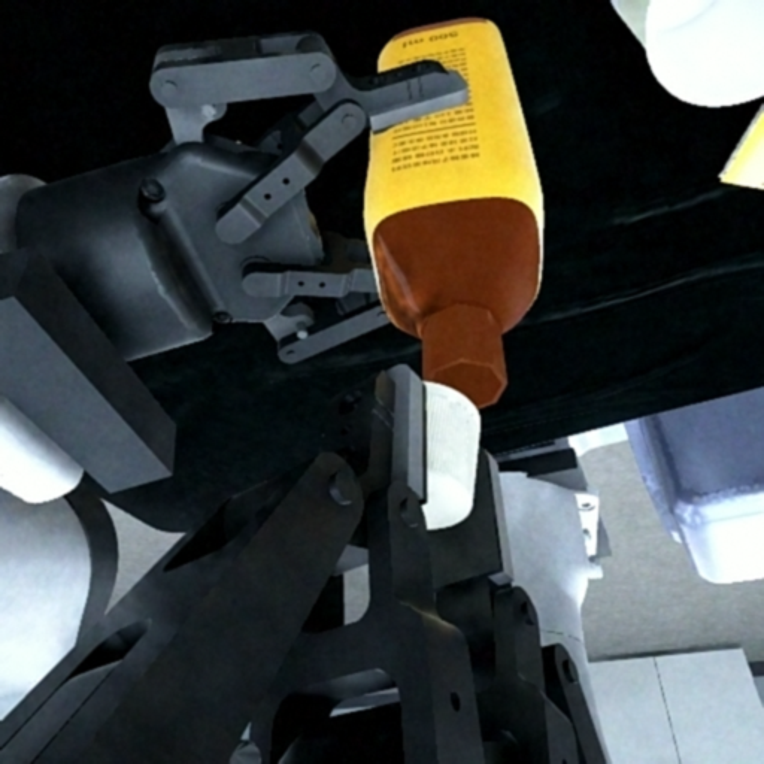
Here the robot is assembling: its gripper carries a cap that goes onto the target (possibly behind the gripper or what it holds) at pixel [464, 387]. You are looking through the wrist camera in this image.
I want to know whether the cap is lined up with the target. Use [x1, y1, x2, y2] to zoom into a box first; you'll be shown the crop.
[250, 230, 550, 530]
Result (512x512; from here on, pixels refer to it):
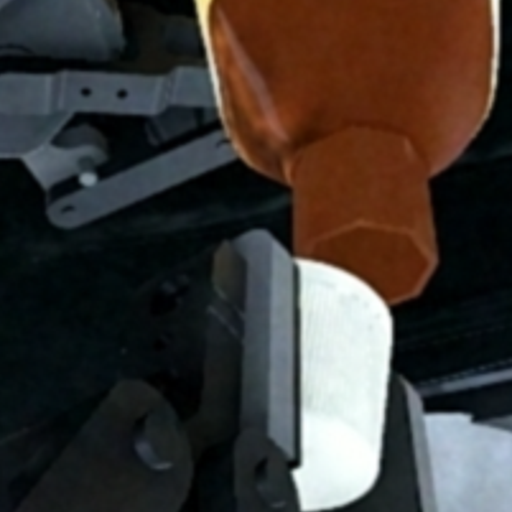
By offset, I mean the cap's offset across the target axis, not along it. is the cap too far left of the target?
yes
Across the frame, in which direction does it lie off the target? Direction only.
left
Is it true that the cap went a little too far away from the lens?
No
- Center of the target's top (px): (364, 268)
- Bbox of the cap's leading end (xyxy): [205, 257, 391, 375]
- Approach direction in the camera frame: [0.05, -0.76, 0.65]
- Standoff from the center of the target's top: 11.9 mm
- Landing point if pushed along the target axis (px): (297, 262)
